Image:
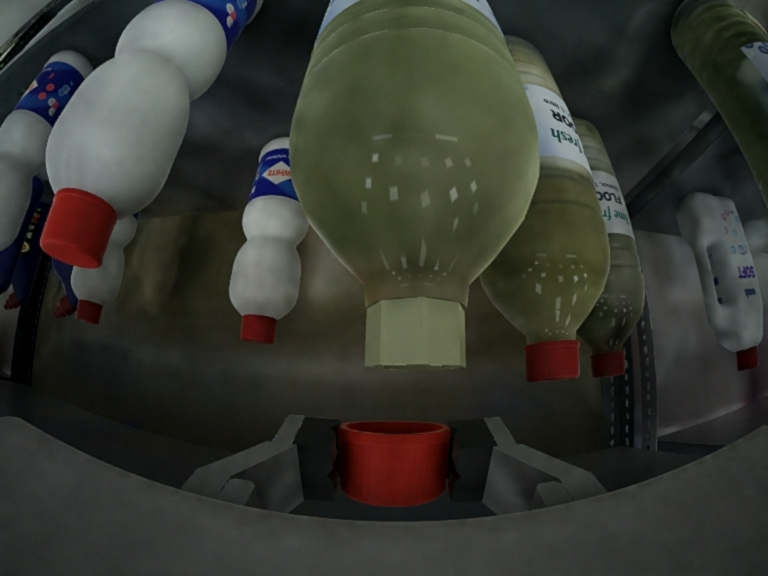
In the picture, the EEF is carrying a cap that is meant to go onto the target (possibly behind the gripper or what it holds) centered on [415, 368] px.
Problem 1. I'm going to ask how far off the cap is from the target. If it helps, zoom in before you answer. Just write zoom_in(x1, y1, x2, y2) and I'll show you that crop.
zoom_in(270, 330, 500, 560)
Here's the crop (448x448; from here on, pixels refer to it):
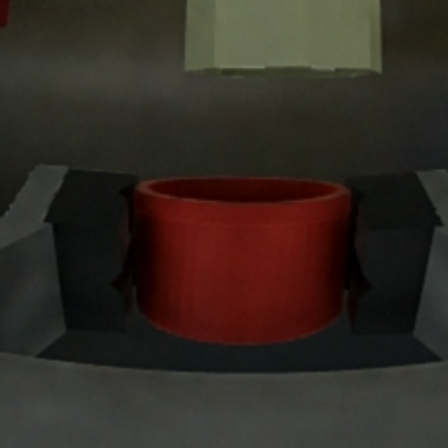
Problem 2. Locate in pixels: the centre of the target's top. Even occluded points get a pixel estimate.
[283, 74]
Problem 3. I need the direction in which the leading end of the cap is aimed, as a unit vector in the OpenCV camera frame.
[0.02, -0.96, 0.29]
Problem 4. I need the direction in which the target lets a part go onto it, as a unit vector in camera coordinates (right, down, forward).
[0.03, -0.95, 0.30]
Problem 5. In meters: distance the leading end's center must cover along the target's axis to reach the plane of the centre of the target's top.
0.0160 m
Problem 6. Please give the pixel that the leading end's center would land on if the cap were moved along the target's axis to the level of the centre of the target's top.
[245, 77]
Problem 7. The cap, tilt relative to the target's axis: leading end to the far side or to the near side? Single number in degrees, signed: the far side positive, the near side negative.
-0.8
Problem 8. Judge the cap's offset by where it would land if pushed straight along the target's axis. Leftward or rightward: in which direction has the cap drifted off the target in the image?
Leftward
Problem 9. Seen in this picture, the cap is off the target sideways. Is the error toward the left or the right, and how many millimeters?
Toward the left, 5.1 mm
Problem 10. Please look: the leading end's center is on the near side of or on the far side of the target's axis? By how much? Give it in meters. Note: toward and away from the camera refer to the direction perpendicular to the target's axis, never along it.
Hard to tell from this view: somewhere between 0.0060 m to the far side and 0.0210 m to the far side. A closer look or another angle would help.
